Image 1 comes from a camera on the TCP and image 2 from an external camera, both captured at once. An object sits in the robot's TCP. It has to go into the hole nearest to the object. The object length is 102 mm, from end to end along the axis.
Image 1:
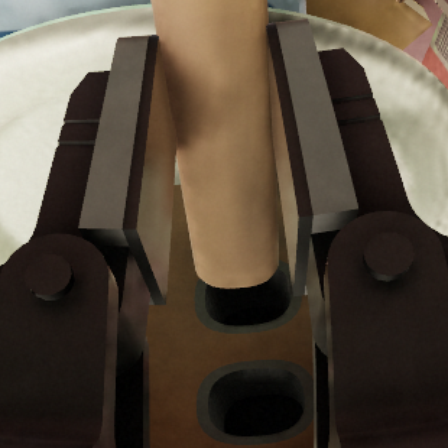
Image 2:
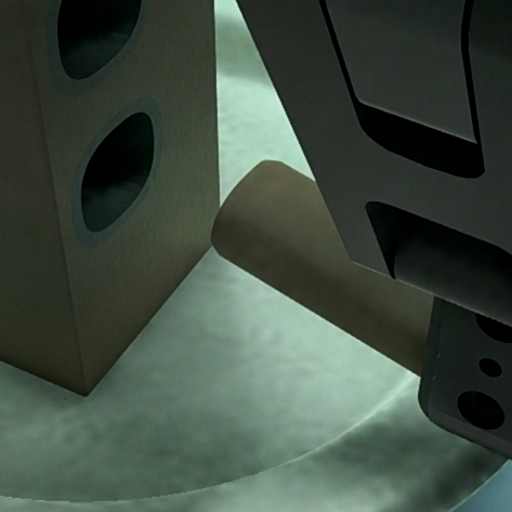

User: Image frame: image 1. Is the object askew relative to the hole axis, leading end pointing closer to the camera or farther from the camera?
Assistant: closer

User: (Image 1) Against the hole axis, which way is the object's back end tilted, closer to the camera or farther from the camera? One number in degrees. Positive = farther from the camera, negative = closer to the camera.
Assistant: 11

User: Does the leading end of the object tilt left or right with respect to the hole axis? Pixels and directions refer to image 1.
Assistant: left

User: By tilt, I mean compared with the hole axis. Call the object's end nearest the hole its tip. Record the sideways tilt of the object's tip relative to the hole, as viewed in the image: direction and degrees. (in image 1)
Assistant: Left, 5°

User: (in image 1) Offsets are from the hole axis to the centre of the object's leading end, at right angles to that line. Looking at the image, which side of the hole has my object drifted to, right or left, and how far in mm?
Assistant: Left, 0.7 mm

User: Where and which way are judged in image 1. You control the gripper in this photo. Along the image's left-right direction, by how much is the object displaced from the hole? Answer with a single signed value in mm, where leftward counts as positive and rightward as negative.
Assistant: +0.7 mm

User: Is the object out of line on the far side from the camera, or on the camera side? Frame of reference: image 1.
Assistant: On the camera side, 2.2 mm.

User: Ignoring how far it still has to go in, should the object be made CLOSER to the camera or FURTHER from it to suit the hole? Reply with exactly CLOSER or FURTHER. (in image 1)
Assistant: FURTHER
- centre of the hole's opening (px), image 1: x=247, y=294
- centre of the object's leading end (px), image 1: x=237, y=266
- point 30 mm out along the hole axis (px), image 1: x=234, y=240
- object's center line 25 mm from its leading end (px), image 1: x=229, y=187
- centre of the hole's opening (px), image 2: x=119, y=172
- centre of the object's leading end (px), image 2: x=240, y=202
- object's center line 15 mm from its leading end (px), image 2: x=322, y=250
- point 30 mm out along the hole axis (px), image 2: x=284, y=230
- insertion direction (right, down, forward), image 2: [-0.89, -0.35, 0.31]
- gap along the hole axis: 22.1 mm
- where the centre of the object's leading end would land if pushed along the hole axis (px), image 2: x=119, y=159
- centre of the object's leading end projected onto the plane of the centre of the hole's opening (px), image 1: x=246, y=302

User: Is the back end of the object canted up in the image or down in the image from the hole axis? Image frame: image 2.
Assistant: down

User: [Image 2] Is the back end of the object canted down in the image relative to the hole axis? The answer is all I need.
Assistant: yes
